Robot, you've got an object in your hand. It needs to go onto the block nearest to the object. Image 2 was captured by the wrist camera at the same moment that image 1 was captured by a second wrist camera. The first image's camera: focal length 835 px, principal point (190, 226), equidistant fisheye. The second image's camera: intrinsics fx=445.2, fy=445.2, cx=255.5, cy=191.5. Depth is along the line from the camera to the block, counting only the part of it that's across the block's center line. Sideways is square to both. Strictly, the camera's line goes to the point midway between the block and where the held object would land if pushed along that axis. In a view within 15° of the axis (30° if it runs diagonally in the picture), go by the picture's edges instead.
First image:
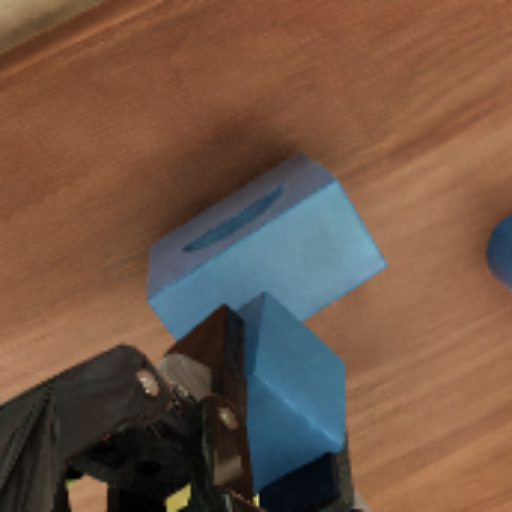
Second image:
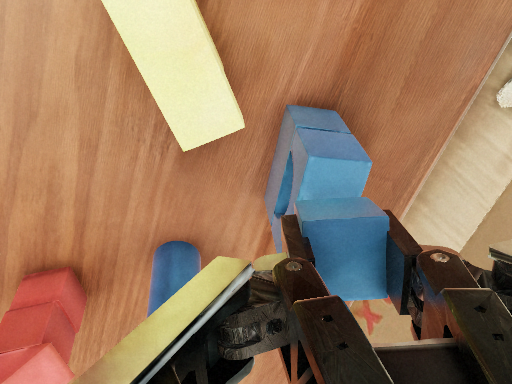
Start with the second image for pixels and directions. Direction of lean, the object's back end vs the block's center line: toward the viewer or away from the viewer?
toward
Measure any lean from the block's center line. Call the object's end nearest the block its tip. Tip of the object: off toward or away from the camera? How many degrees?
Away, 21°
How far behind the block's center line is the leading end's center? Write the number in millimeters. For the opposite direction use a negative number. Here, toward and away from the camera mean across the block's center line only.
-11.2
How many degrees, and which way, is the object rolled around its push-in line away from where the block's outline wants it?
12° counterclockwise.
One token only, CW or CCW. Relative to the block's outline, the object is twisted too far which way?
CCW
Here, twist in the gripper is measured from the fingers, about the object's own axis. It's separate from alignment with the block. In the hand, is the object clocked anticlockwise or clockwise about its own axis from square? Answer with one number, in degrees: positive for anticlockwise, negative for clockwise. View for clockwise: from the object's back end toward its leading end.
0
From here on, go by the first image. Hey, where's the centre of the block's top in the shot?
(269, 283)
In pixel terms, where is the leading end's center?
(262, 356)
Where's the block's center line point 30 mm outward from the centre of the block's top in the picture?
(284, 323)
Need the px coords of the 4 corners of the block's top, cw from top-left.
(144, 299), (337, 177), (390, 266), (204, 382)
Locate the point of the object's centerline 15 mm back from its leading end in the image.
(256, 399)
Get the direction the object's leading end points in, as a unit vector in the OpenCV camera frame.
[0.16, -0.52, 0.84]
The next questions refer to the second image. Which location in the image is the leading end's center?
(330, 234)
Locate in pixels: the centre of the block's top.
(323, 217)
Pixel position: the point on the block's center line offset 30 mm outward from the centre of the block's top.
(342, 260)
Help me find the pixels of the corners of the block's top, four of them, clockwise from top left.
(308, 155), (374, 162), (335, 268), (278, 265)
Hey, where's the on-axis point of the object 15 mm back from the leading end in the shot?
(338, 247)
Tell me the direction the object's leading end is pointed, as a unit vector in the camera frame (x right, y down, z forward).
[-0.02, -0.22, 0.98]
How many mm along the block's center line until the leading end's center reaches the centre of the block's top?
25.7 mm
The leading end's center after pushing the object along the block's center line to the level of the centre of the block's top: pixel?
(315, 198)
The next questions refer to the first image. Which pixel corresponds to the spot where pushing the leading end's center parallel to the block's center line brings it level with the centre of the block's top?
(251, 320)
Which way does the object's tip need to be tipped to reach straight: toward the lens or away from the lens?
Away from the lens, by 14°.
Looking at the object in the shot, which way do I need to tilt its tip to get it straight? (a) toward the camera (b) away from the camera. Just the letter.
b
